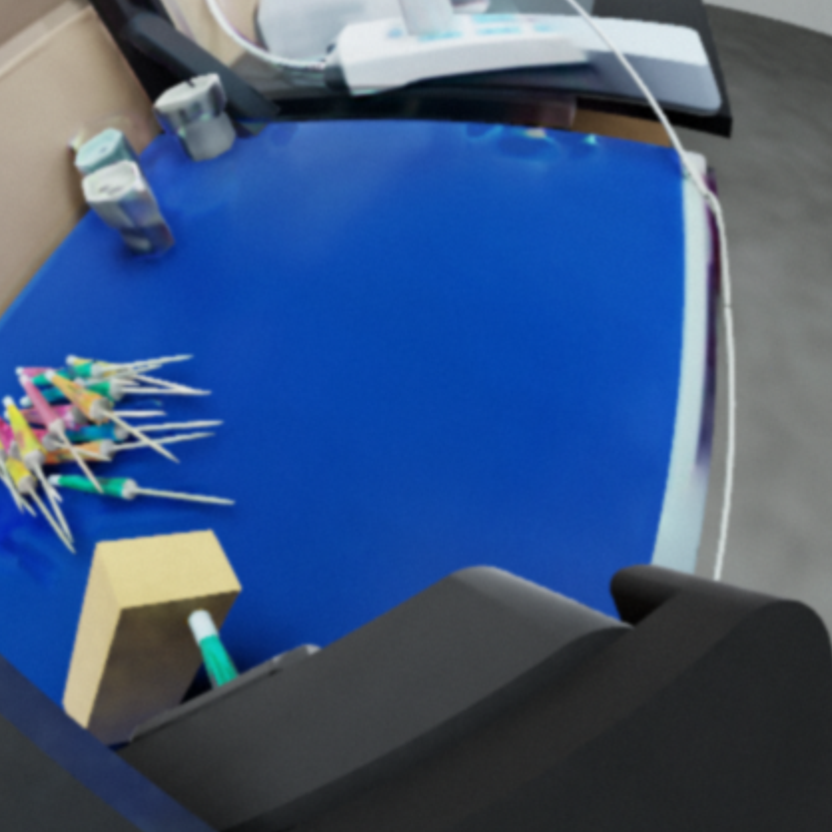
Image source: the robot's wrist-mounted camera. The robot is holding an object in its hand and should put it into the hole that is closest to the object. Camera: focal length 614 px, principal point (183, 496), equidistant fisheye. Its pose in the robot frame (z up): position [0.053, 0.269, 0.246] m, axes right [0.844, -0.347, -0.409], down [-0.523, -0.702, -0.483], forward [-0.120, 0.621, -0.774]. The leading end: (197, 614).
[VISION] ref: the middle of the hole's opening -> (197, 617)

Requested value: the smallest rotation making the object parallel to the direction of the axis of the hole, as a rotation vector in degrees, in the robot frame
[3, 0, 0]

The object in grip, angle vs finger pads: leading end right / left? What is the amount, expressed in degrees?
left, 2°

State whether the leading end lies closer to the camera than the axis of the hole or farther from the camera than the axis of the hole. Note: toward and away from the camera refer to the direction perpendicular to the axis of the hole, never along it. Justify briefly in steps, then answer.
Leading end at (197, 614), hole at (197, 617)
Gap along the axis ≈ 1.8 mm
Pushed straight in, it lands at (194, 608)
Its miss has a component of 9.3 px closer to the camera
Scale that way ≈ 1.89 px/mm
Offset = 9.3 / 1.89 = 4.9 mm
Answer: closer

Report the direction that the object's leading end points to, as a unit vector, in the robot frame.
[0.00, 1.00, -0.06]

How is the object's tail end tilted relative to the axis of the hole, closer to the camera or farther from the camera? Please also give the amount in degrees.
closer, 3°

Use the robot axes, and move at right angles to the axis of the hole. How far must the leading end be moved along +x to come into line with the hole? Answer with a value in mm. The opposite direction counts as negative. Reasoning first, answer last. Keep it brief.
Move right ≈ -0.2 mm, along [0.97, 0.00, -0.23]
Move farther from the camera ≈ 4.9 mm, along [-0.23, 0.00, -0.97]
x: -0.2 × 0.97 + 4.9 × -0.23 = -1.3 mm
Answer: -1.3

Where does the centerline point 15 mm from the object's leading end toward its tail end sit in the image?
(219, 664)

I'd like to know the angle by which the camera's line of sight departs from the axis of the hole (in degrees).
62°

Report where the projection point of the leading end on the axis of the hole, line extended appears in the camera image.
(200, 623)
